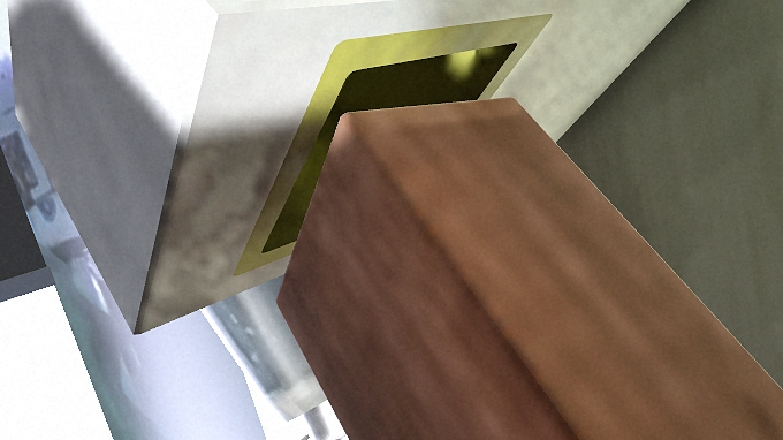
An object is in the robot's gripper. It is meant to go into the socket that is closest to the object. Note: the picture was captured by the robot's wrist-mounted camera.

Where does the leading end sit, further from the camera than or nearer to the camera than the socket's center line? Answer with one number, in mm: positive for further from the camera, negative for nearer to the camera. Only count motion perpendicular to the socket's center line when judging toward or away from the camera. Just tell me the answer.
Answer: -4.9

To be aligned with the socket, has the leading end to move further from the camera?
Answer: Yes

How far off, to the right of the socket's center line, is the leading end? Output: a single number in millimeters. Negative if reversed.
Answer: -3.9

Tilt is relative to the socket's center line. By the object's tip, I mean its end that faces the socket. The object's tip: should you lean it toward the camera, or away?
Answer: toward

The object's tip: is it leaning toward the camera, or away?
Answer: away
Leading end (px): (387,201)
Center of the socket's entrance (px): (383,153)
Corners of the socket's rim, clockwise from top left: (349,71), (519,41), (402,200), (259,254)
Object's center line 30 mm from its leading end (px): (500,362)
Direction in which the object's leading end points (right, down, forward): [-0.53, -0.73, 0.43]
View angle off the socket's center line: 68.3°
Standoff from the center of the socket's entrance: 8.7 mm
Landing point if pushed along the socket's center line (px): (357,158)
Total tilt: 11.3°
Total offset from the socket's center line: 6.3 mm
